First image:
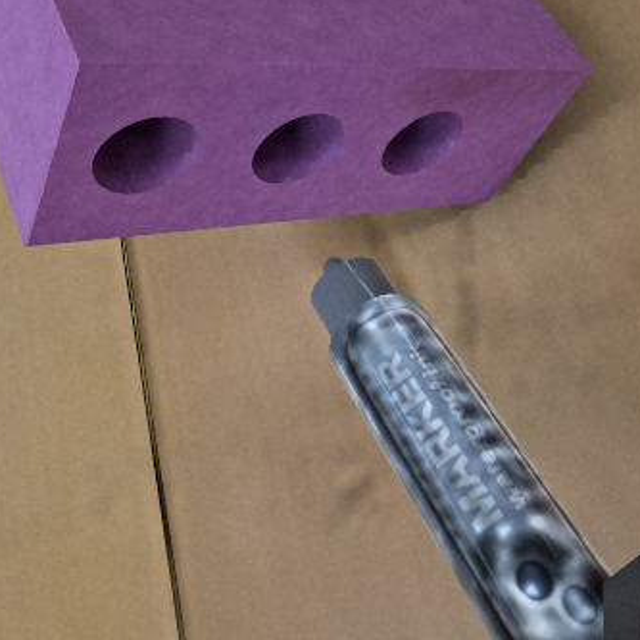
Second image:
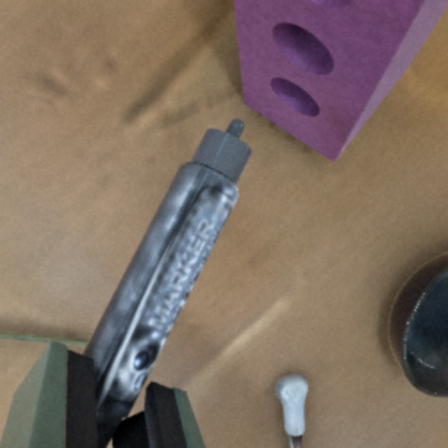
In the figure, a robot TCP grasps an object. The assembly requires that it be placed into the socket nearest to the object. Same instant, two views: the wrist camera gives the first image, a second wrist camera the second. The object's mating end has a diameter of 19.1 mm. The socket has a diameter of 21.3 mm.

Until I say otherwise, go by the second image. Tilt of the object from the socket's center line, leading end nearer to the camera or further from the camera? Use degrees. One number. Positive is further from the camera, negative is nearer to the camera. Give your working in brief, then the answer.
If it were straight, the object would be seen about 76° from end-on
It's seen about 69° from end-on
Its back end leans 76 - 69 = 7° nearer to the camera, so its leading end points further from the camera
Answer: 7

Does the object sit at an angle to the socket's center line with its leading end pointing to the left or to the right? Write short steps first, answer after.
Leading end at [240, 119]
50 mm back along its center line: [160, 276]
If it were straight, that would be at [135, 260]
The difference has a component of 29.4 px to the right
At about 3.48 px/mm, that's 29.4 / 3.48 = 8.4 mm
Its back end leans asin(8.4 / 50) = 10° that way, so its leading end points to the left
Answer: Left

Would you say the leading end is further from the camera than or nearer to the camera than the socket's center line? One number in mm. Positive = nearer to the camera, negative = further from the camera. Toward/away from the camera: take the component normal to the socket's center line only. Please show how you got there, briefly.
The second image: leading end at [240, 119], socket at [302, 49]
The first image: leading end at [329, 260], socket at [298, 149]
Let g be the gap along the axis, d the offset away from the second image's camera, and s the offset to the right in the second image
s ≈ -2.3 mm
In the second image it looks 23.3 mm out along the axis: 0.91 g + 0.41 d = 23.3
In the first image it looks -5.1 mm across the axis (right is positive): 0.57 d + 0.82 s = -5.1
Solving: g = 28.1 mm, d = -5.6 mm
Answer: 5.6
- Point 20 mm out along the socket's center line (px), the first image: [339, 223]
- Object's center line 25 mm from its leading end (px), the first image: [390, 355]
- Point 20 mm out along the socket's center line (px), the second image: [260, 106]
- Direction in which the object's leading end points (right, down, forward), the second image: [0.45, -0.89, 0.03]
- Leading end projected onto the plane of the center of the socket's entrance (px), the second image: [301, 37]
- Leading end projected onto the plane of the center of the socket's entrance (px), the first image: [272, 153]

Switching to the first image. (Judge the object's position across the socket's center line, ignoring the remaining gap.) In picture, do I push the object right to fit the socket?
Yes

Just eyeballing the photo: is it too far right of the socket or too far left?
It's too far left.

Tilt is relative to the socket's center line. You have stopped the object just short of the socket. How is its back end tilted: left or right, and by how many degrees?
Right, 4°

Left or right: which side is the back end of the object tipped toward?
Right
